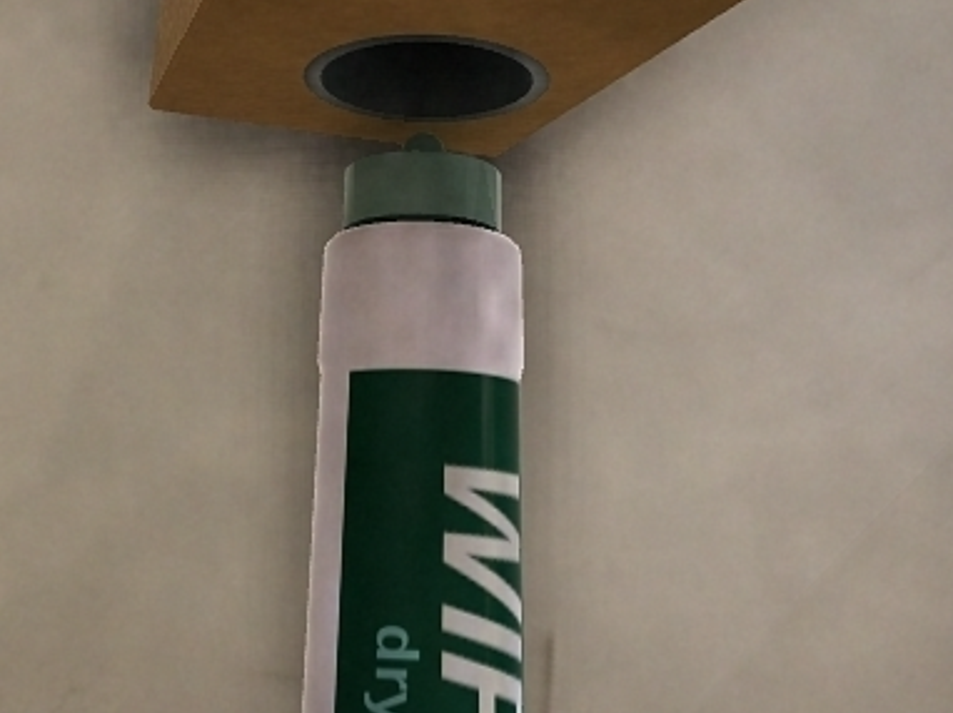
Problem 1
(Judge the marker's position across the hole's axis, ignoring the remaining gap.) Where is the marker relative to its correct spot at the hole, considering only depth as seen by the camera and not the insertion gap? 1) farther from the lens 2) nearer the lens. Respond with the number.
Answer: 1
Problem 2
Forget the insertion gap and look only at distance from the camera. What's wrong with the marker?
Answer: Too far from the camera.
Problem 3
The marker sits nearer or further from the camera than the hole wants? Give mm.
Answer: Further, 9.3 mm.
